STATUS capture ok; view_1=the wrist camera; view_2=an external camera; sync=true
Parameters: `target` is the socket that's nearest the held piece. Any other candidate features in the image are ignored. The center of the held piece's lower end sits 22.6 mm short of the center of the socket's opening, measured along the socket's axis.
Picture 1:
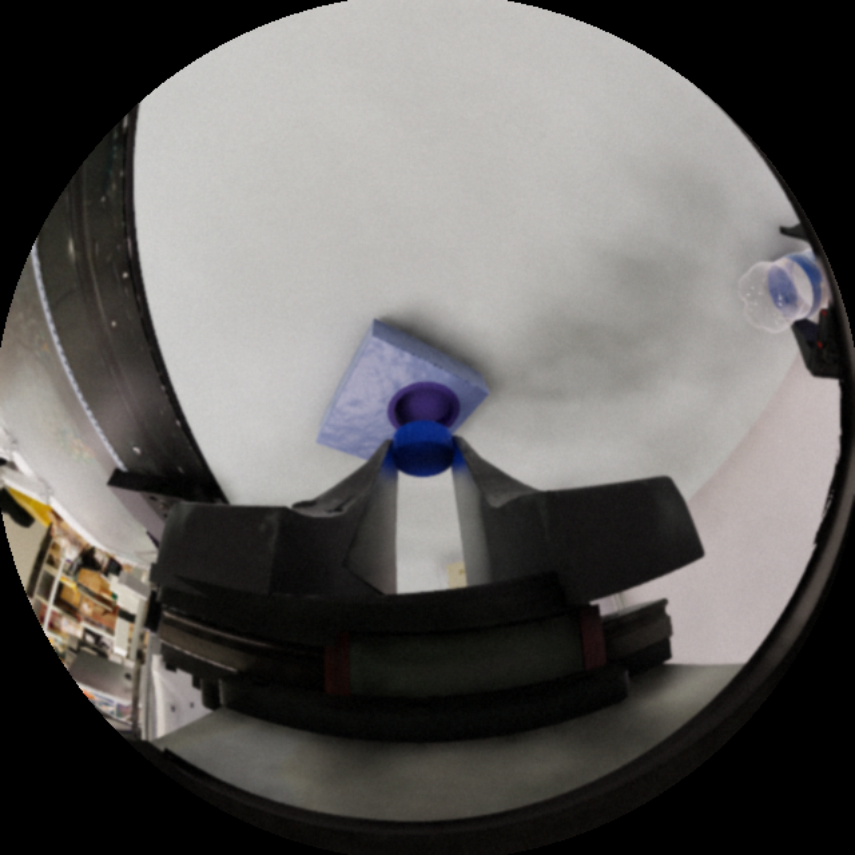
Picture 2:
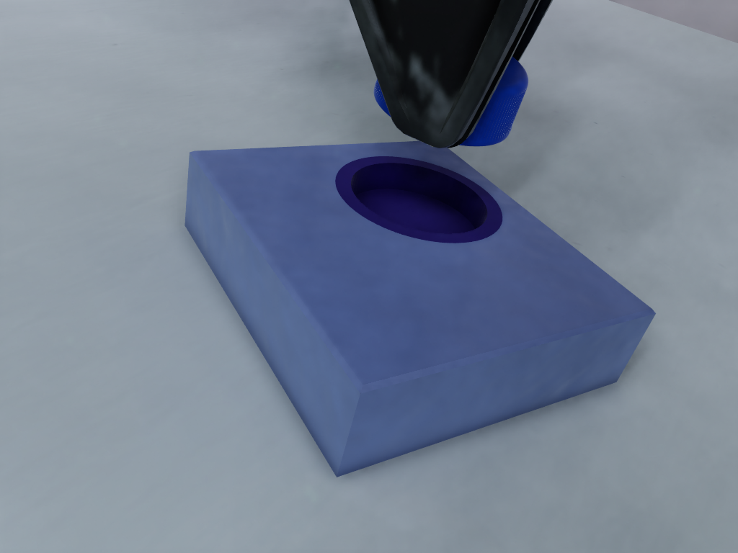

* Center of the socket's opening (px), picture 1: [424, 411]
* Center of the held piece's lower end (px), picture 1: [422, 441]
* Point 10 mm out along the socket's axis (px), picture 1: [425, 423]
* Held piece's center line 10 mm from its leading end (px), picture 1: [423, 457]
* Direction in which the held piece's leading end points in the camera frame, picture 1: [-0.04, -0.73, 0.68]
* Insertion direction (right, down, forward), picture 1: [-0.10, -0.68, 0.73]
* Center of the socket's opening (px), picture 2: [419, 195]
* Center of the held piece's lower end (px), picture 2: [442, 108]
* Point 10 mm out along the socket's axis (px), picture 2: [430, 157]
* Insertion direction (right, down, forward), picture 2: [-0.21, 0.81, 0.55]
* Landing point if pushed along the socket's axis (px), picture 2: [416, 200]
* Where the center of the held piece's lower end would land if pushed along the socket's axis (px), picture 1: [419, 412]
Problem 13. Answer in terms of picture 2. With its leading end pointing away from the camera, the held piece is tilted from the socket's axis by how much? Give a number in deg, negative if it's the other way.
4.8
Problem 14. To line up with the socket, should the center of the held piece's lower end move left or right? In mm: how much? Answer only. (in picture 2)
Right, 0.5 mm
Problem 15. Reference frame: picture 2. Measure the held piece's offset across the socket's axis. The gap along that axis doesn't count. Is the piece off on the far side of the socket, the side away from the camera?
No
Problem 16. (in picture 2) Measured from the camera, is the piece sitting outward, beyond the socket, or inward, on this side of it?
Inward
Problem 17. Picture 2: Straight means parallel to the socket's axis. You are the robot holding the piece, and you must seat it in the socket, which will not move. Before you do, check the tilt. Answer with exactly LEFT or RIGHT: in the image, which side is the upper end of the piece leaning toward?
RIGHT
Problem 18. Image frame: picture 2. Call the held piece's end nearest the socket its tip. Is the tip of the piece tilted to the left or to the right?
The tip is tilted to the left.
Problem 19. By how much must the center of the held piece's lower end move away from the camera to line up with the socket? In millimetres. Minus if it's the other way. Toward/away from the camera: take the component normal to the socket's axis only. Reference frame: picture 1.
-0.1
